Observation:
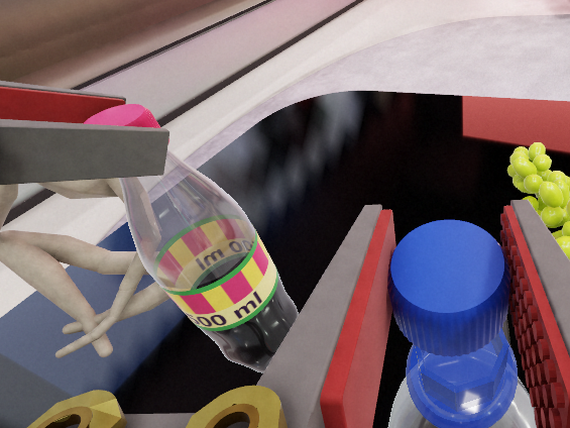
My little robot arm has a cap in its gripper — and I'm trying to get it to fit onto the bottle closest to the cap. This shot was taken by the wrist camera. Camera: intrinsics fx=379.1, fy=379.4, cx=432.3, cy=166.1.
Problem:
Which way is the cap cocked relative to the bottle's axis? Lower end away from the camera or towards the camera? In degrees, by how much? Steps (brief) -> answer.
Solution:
If it were straight, the cap would be seen about 31° from end-on
It's seen about 33° from end-on
Its rear end leans 33 - 31 = 2° away from the camera, so its lower end points towards the camera
Answer: Towards, 2°
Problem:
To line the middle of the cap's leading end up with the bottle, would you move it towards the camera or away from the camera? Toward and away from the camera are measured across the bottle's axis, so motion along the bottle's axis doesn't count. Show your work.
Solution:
Lower end at [450, 299], bottle at [460, 340]
Gap along the axis ≈ 7.2 mm
Pushed straight on, it lands at [451, 313]
Its miss has a component of 27.5 px away from the camera
Scale that way ≈ 3.58 px/mm
Offset = 27.5 / 3.58 = 7.7 mm
Answer: Towards
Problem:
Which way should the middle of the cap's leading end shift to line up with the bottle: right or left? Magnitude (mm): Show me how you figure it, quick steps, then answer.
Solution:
Lower end at [450, 299], bottle at [460, 340]
Gap along the axis ≈ 7.2 mm
Pushed straight on, it lands at [451, 313]
Its miss has a component of 7.5 px left
Scale that way ≈ 3.72 px/mm
Offset = 7.5 / 3.72 = 2.0 mm
Answer: Right, 2.0 mm
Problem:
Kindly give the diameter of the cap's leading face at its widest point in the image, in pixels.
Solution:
115 px
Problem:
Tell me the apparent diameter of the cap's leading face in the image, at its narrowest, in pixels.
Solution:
103 px
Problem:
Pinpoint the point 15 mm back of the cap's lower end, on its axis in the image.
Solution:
[447, 263]
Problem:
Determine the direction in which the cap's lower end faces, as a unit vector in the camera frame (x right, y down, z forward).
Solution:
[0.07, 0.79, 0.62]
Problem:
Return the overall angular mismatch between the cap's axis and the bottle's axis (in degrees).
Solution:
1°
